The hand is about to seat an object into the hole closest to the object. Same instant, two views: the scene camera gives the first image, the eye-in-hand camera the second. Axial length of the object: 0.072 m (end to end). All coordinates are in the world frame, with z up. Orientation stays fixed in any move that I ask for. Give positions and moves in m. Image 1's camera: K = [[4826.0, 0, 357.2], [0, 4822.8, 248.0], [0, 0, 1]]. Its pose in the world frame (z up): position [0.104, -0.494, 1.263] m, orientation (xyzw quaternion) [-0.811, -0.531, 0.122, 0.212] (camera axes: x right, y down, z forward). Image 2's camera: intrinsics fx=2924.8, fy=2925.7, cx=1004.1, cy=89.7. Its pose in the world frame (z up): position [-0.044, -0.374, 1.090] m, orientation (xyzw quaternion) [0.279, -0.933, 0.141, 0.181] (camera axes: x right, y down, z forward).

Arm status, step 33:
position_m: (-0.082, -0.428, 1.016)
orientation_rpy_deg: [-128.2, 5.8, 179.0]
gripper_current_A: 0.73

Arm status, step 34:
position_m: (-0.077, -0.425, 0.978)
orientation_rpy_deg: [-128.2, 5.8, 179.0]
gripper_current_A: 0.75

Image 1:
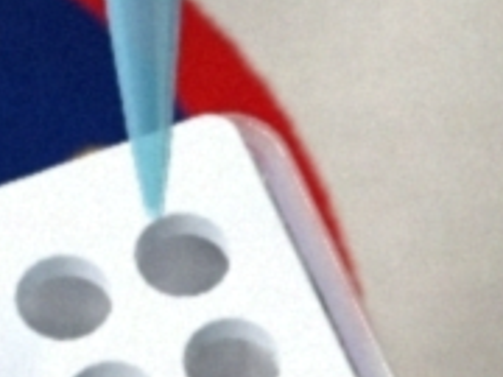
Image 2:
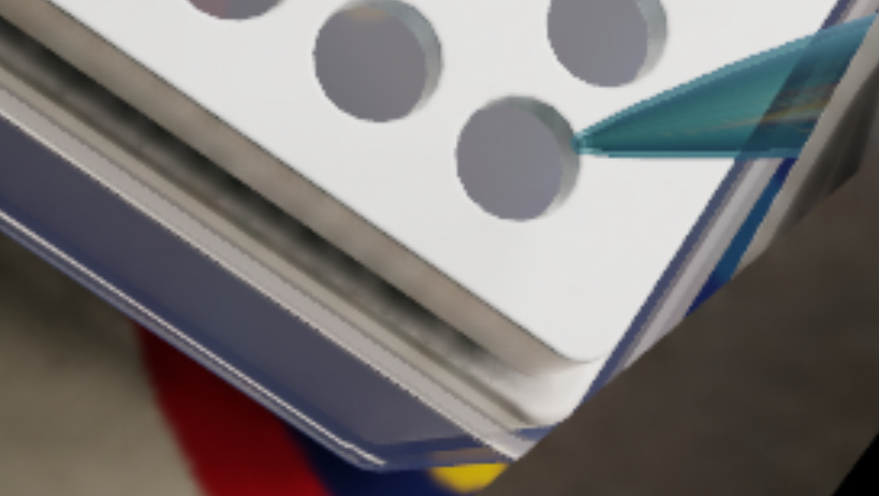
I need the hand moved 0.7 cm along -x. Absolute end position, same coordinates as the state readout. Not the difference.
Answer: (-0.084, -0.425, 0.978)

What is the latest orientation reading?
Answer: [-128.2, 5.8, 179.0]

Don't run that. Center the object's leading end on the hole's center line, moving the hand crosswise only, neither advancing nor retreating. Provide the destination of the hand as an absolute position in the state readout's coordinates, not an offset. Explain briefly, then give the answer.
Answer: Now at (-0.077, -0.425, 0.978)
Move by (0.002, 0.002, 0.000)
x: -0.077 + 0.002 = -0.075
y: -0.425 + 0.002 = -0.423
z: 0.978 + 0.000 = 0.978
=> (-0.075, -0.423, 0.978)
